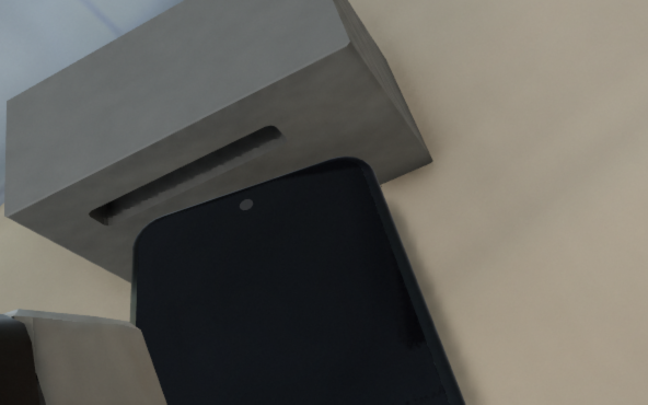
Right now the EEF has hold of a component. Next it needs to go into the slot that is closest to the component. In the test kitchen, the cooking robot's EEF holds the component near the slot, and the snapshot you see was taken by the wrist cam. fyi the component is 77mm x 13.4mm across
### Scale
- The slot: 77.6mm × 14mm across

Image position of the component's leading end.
(250, 199)
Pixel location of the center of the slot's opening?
(184, 178)
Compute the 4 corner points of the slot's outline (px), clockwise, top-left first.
(85, 213), (272, 123), (290, 141), (108, 227)
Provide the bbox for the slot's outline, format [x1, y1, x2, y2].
[85, 123, 290, 227]
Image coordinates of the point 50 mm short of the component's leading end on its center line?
(272, 335)
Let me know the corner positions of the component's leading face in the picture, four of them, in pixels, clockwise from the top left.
(144, 219), (348, 150), (359, 178), (160, 244)
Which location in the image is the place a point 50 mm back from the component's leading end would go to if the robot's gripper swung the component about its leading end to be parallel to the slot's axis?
(290, 360)
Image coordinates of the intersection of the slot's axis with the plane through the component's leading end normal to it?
(195, 238)
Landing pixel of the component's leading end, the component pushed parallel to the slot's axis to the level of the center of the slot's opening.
(235, 138)
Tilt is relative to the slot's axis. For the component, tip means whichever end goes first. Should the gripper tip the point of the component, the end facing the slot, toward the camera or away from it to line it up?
Toward the camera
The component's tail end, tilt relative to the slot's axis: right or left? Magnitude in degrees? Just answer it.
Left, 4°
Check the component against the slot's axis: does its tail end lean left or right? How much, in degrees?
Left, 4°
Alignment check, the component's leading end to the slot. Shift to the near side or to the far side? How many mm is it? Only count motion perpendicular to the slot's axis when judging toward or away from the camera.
Far side, 17.8 mm
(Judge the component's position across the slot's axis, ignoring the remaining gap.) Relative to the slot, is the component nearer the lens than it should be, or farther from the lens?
Nearer
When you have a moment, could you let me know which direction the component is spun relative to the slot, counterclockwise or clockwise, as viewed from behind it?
Clockwise
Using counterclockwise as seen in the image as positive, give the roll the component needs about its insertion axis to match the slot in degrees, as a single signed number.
10
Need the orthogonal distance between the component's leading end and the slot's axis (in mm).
26.8 mm
